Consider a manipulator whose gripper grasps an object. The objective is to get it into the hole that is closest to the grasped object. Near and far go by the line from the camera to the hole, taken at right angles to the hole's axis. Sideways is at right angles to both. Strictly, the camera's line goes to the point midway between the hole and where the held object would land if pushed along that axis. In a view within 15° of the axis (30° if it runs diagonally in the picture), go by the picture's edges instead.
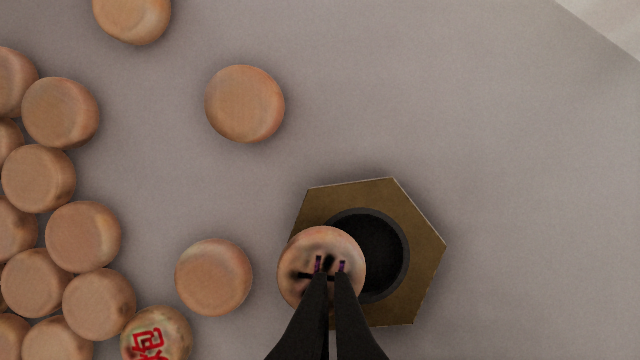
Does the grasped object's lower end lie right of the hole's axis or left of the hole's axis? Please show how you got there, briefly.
Leading end at (321, 265), hole at (359, 256)
Gap along the axis ≈ 6.9 mm
Pushed straight in, it lands at (325, 260)
Its miss has a component of 28.7 px left
Scale that way ≈ 3.02 px/mm
Offset = 28.7 / 3.02 = 9.5 mm
Answer: left

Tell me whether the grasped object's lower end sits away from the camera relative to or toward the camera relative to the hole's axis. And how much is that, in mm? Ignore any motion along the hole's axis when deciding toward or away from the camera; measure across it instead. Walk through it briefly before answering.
Leading end at (321, 265), hole at (359, 256)
Gap along the axis ≈ 6.9 mm
Pushed straight in, it lands at (325, 260)
Its miss has a component of 20.4 px away from the camera
Scale that way ≈ 2.92 px/mm
Offset = 20.4 / 2.92 = 7.0 mm
Answer: away, 7.0 mm

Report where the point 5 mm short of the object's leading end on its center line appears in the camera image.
(321, 270)

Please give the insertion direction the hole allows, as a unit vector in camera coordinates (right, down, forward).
[0.17, -0.06, 0.98]

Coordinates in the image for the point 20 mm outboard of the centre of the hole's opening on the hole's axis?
(353, 272)
